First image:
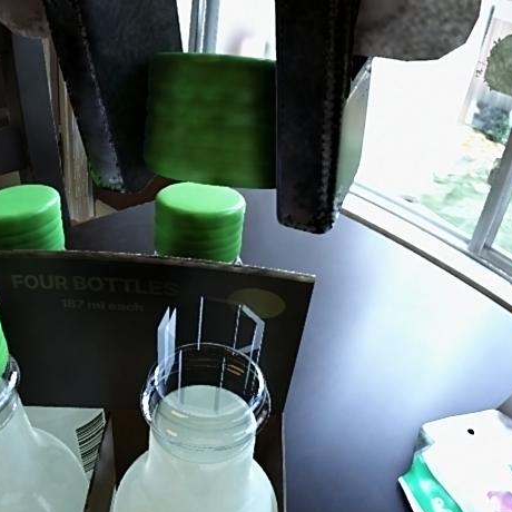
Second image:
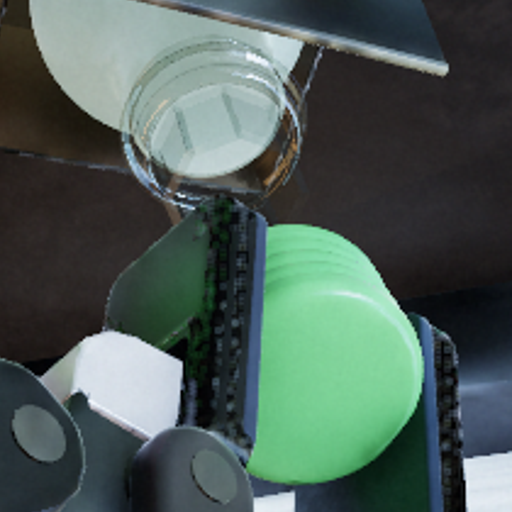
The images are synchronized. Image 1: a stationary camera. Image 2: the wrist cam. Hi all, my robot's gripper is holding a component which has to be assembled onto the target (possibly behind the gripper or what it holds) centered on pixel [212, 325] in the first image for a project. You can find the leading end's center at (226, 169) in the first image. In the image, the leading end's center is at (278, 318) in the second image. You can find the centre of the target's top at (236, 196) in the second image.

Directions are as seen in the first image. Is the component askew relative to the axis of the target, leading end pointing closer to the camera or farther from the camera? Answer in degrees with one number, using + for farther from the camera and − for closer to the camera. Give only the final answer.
-7.1
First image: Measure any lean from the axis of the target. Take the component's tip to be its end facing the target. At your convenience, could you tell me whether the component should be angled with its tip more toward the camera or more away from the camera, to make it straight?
Away
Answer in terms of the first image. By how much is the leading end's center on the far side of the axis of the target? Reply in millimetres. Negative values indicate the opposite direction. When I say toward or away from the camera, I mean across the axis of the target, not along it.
0.4
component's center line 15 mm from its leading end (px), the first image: (236, 75)
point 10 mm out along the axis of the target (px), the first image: (216, 280)
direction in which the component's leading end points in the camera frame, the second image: [-0.18, -0.38, 0.91]
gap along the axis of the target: 30.7 mm
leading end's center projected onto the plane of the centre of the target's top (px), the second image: (236, 194)
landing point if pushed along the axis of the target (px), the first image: (212, 324)
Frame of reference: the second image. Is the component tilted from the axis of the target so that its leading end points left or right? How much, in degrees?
left, 4.2°
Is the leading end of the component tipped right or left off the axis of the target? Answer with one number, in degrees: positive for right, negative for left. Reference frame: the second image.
-4.2
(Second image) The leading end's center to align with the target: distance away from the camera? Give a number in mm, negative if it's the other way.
0.3
